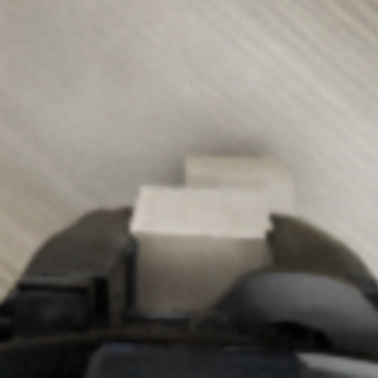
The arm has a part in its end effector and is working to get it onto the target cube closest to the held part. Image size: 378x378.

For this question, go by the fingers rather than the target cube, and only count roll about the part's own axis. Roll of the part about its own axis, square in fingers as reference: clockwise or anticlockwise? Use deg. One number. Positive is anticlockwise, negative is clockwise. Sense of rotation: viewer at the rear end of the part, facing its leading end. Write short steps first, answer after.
Across its leading end, its midline runs from [139, 242] to [259, 248]
Square in the fingers, that would run from [139, 243] to [259, 247]
So it's rolled about 1° clockwise
Answer: -1
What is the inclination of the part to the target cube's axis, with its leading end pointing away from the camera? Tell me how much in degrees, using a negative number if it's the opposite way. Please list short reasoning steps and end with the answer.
If it were straight, the part would be seen about 18° from end-on
It's seen about 23° from end-on
Its rear end leans 23 - 18 = 5° further from the camera, so its leading end points nearer to the camera
Answer: -5
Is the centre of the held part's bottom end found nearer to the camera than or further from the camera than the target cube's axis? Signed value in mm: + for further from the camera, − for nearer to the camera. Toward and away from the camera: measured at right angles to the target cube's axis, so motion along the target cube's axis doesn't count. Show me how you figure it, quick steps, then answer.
Leading end at [199, 245], target cube at [237, 230]
Gap along the axis ≈ 18.2 mm
Pushed straight on, it lands at [198, 223]
Its miss has a component of 10.7 px nearer to the camera
Scale that way ≈ 3.68 px/mm
Offset = 10.7 / 3.68 = 2.9 mm
Answer: -2.9
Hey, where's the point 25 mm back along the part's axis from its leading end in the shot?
[199, 293]
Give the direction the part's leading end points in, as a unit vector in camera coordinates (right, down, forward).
[0.08, -0.20, 0.98]
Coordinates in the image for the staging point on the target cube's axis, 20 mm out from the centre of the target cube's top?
[242, 255]
